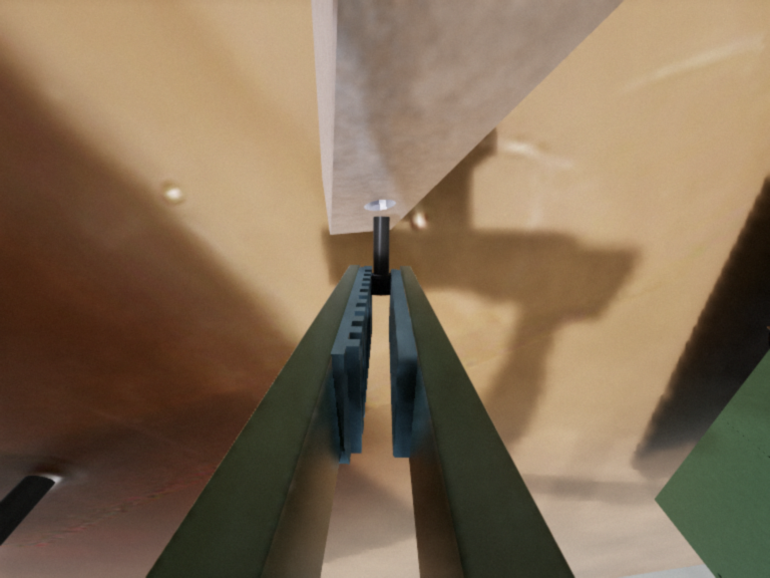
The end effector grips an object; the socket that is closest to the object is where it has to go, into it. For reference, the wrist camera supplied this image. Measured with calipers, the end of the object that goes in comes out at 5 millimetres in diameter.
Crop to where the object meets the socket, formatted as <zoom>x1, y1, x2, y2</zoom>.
<zoom>320, 170, 480, 330</zoom>
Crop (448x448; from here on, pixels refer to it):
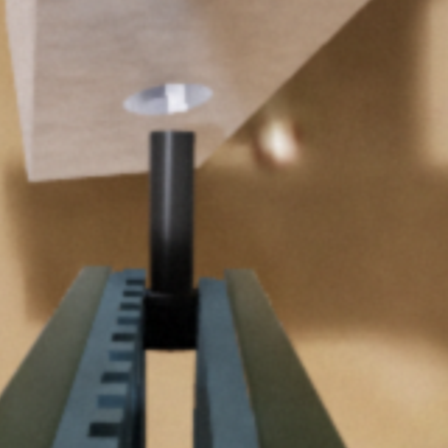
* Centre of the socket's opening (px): (168, 99)
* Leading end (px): (172, 133)
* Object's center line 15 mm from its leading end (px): (171, 273)
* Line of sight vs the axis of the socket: 73°
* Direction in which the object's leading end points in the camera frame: [0.00, -0.99, -0.16]
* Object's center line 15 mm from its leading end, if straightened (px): (190, 272)
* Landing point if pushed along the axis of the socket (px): (166, 92)
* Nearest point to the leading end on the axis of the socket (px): (173, 139)

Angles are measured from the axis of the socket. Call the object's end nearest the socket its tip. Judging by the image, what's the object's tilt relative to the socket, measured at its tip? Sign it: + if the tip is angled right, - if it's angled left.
8°

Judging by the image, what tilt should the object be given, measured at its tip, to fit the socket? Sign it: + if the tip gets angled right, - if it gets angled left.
-8°

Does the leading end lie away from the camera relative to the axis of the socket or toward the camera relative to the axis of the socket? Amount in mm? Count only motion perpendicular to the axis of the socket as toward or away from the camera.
Toward, 3 mm

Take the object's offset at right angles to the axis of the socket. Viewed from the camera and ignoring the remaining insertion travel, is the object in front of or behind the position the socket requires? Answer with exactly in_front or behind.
in_front
